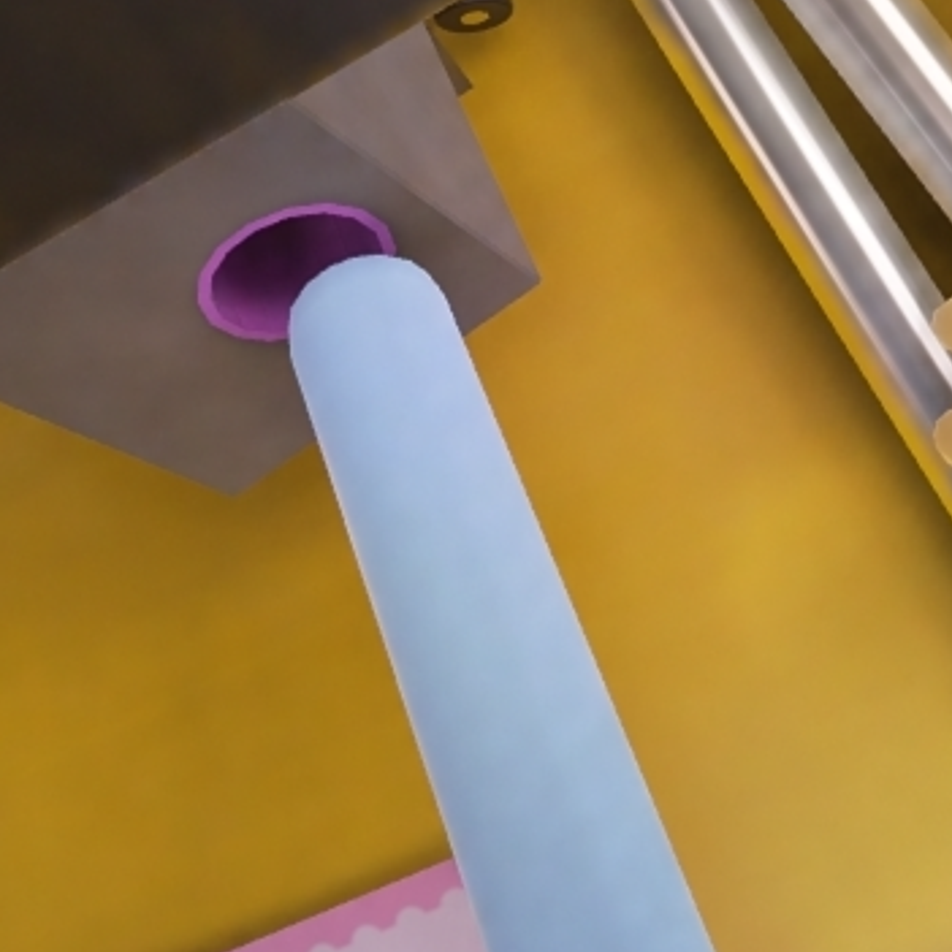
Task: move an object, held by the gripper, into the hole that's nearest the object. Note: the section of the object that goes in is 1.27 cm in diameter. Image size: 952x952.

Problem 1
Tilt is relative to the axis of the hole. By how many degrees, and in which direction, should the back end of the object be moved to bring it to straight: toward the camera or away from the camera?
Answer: 4°, away from the camera

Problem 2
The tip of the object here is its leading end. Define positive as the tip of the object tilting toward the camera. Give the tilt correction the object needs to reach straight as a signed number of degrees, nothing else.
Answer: 4

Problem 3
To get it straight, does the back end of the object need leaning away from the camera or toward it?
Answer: Away from the camera

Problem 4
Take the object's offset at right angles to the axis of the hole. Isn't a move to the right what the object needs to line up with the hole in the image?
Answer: No

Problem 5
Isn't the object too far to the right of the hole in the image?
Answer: Yes

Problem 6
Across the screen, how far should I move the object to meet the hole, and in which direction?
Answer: 4 mm to the left
